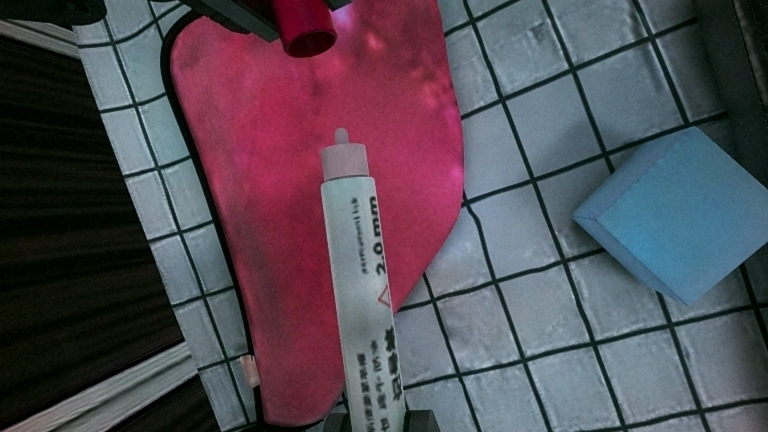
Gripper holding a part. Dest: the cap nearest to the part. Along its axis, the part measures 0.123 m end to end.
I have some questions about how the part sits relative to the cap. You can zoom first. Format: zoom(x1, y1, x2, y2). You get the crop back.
zoom(100, 0, 530, 430)
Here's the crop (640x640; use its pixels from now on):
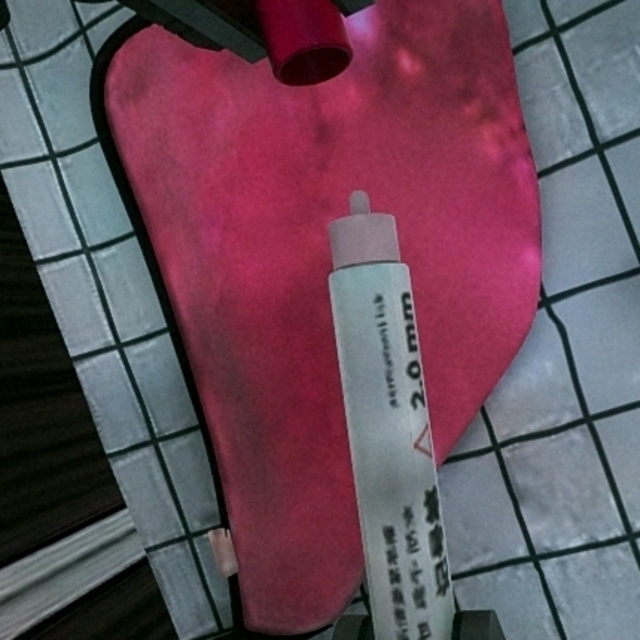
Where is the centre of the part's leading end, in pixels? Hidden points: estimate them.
(357, 190)
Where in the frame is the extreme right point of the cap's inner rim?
(348, 56)
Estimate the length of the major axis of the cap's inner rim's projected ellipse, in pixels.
71 px
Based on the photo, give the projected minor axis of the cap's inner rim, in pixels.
33 px
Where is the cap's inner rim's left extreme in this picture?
(280, 77)
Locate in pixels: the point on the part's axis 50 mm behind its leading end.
(393, 455)
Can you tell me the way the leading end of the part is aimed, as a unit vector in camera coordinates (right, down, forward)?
[-0.14, -0.99, 0.04]
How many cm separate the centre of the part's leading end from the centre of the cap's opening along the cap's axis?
2.67 cm
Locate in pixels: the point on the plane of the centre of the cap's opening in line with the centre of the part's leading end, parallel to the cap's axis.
(313, 55)
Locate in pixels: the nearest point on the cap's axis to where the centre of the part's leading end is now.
(357, 196)
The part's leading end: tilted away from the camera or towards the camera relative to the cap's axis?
Away
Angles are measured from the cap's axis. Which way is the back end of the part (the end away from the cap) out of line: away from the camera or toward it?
Toward it
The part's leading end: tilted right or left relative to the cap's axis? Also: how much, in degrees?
Right, 10°
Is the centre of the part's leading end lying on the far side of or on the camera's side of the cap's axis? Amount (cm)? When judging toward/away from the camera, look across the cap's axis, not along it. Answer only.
Camera's side, 0.45 cm
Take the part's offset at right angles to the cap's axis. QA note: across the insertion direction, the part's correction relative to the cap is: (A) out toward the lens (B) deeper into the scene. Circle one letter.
B
